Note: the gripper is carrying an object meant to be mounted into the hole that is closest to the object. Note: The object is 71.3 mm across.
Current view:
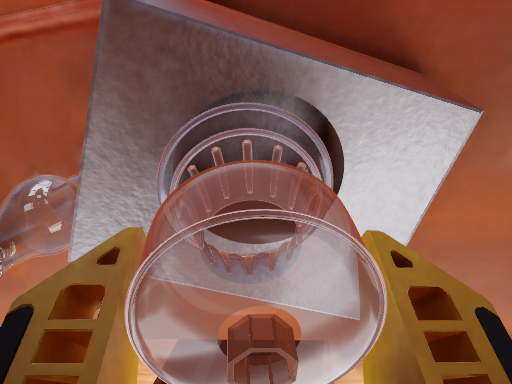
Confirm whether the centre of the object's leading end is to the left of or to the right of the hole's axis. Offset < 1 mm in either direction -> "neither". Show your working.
Leading end at (245, 185), hole at (259, 173)
Gap along the axis ≈ 7.7 mm
Pushed straight in, it lands at (245, 176)
Its miss has a component of 14.3 px left
Scale that way ≈ 2.34 px/mm
Offset = 14.3 / 2.34 = 6.1 mm
Final answer: Left
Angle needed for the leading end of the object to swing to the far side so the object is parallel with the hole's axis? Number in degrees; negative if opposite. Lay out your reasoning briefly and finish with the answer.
Leading end at (245, 185)
50 mm back along its center line: (252, 261)
If it were straight, that would be at (250, 260)
The difference has a component of 1.8 px to the far side
At about 2.58 px/mm, that's 1.8 / 2.58 = 0.7 mm
Its rear end leans asin(0.7 / 50) = 1° that way, so its leading end points to the near side
Final answer: 1
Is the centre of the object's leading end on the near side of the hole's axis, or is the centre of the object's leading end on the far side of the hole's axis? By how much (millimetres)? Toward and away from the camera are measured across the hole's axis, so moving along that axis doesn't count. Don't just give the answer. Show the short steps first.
Leading end at (245, 185), hole at (259, 173)
Gap along the axis ≈ 7.7 mm
Pushed straight in, it lands at (245, 176)
Its miss has a component of 1.5 px to the far side
Scale that way ≈ 2.1 px/mm
Offset = 1.5 / 2.1 = 0.7 mm
Final answer: 0.7 mm to the far side
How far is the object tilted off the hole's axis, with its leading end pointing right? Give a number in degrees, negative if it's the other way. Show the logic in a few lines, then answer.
Leading end at (245, 185)
50 mm back along its center line: (252, 261)
If it were straight, that would be at (250, 260)
The difference has a component of 1.9 px right
At about 3.22 px/mm, that's 1.9 / 3.22 = 0.6 mm
Its rear end leans asin(0.6 / 50) = 1° that way, so its leading end points left
Final answer: -1
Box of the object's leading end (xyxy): [159, 101, 331, 254]
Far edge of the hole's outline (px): (265, 243)
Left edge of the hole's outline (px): (174, 182)
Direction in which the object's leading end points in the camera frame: [-0.06, -0.49, 0.87]
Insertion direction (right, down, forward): [-0.05, -0.48, 0.88]
